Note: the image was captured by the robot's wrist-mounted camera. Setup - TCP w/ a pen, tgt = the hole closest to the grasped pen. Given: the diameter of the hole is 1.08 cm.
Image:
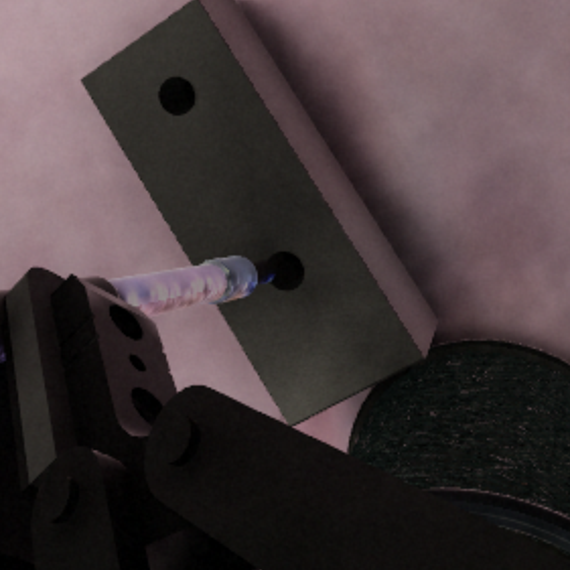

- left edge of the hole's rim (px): [265, 269]
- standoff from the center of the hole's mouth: 2 mm
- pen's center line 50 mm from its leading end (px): [188, 286]
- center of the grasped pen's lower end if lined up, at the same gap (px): [282, 273]
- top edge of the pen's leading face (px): [267, 259]
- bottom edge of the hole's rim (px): [284, 291]

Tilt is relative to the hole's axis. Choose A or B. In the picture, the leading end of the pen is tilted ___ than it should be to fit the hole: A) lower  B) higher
A

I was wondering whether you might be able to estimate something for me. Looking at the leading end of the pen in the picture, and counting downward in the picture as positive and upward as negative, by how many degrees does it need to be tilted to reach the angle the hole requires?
-12°
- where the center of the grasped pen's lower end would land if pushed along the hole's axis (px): [268, 269]

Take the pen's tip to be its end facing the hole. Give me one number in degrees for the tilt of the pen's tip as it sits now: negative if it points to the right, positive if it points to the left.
-4°
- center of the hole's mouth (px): [284, 271]
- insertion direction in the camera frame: [0.33, -0.07, 0.94]
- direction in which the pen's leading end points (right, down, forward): [0.39, 0.14, 0.91]
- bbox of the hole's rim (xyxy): [265, 251, 304, 291]
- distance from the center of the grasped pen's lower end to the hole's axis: 5 mm
